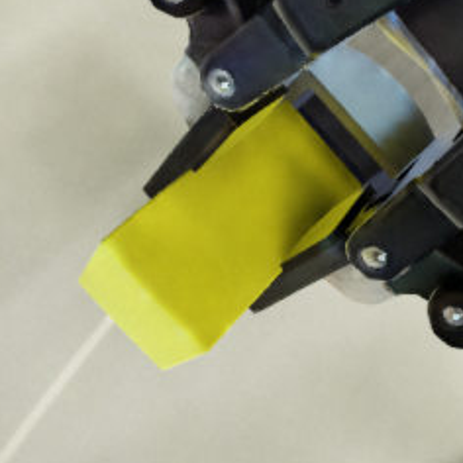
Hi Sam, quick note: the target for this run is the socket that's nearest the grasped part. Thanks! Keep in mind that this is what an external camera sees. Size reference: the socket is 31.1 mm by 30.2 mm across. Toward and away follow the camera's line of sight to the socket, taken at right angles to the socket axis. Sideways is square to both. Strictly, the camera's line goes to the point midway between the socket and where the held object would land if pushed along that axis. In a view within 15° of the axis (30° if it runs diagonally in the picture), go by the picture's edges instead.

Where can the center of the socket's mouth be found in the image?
(318, 161)
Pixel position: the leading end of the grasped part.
(295, 164)
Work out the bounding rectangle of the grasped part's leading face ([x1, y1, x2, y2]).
[236, 95, 364, 225]
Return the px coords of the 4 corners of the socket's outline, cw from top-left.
(307, 85), (393, 181), (326, 226), (252, 144)
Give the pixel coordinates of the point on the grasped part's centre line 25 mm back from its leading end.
(237, 217)
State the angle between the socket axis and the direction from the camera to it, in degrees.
47.0
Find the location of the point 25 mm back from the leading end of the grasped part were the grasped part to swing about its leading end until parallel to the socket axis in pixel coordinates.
(237, 217)
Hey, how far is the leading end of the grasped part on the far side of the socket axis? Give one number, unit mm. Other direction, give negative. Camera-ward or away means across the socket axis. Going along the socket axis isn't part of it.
+7
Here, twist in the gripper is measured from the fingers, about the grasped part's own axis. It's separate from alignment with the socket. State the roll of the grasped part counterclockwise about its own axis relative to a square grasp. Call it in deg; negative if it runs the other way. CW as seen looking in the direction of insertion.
+1.1
